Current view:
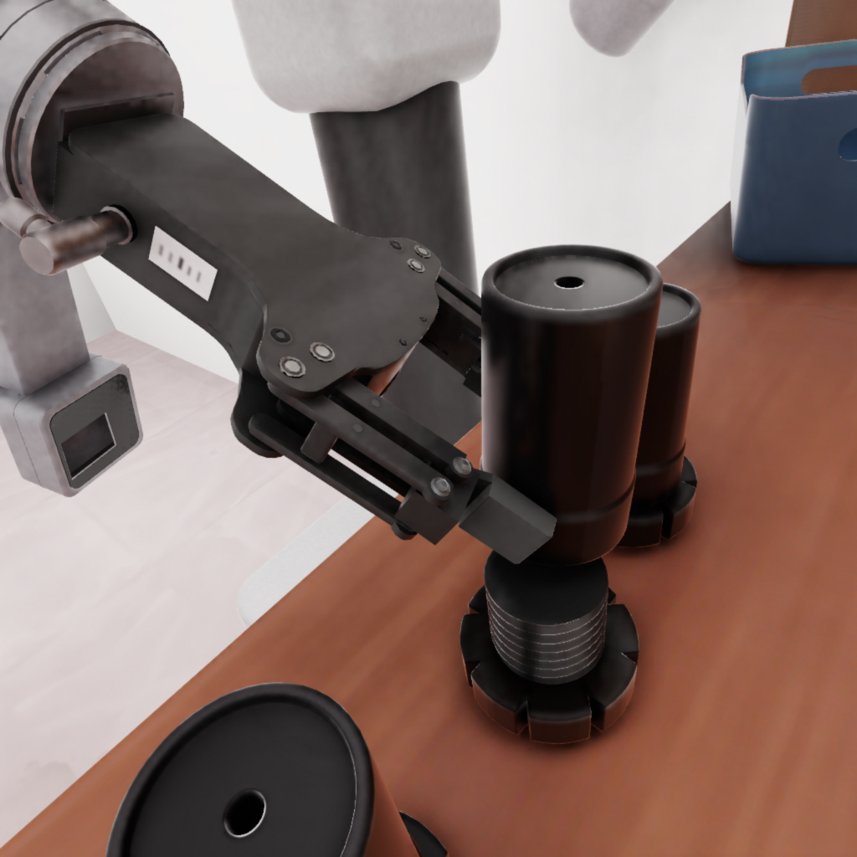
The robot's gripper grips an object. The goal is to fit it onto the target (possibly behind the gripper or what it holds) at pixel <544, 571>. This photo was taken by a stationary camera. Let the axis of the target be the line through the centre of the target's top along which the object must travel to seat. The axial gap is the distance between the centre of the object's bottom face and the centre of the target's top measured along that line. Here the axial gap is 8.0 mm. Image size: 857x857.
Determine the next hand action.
Swing the object's rear end 3° left, pivoting on its bottom. Shift the object 2.8 mm left and 16.9 mm toward the camera. Then guide it straight on.
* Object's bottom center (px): [552, 510]
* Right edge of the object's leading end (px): [626, 514]
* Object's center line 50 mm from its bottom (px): [562, 369]
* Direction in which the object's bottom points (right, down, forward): [0.08, 0.79, 0.60]
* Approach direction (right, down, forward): [0.14, 0.80, 0.59]
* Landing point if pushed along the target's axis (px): [552, 528]
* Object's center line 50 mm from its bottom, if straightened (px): [550, 369]
